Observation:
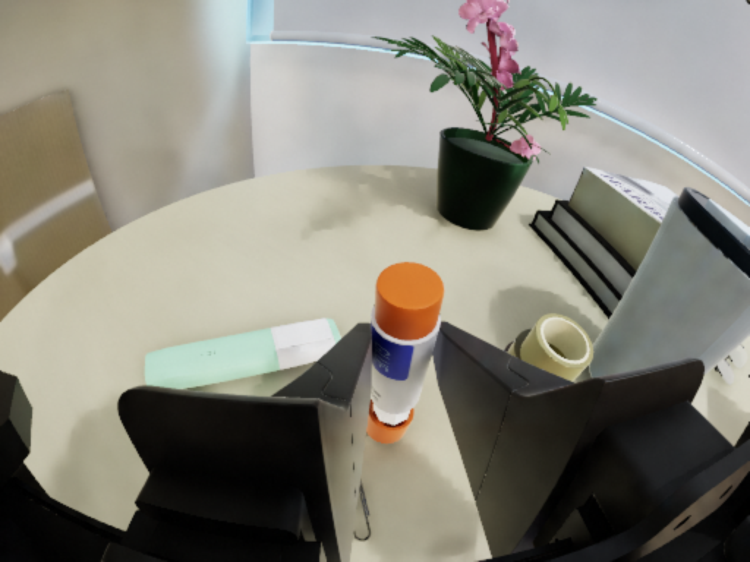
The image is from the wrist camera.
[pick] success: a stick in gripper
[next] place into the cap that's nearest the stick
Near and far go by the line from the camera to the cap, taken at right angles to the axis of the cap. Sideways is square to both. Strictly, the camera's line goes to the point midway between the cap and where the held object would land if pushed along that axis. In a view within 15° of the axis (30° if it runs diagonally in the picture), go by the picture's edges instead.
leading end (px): (392, 407)
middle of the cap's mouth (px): (391, 409)
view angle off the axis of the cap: 28°
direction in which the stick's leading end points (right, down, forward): [-0.02, 0.71, 0.70]
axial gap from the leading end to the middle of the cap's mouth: 5.7 mm
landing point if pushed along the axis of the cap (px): (390, 413)
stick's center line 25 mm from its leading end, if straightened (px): (403, 379)
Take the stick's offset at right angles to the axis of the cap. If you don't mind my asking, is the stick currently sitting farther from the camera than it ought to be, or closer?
closer
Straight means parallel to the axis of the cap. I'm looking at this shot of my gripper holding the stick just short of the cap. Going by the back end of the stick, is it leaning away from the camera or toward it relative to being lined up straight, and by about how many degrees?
Toward the camera, 4°
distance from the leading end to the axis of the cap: 1.9 mm
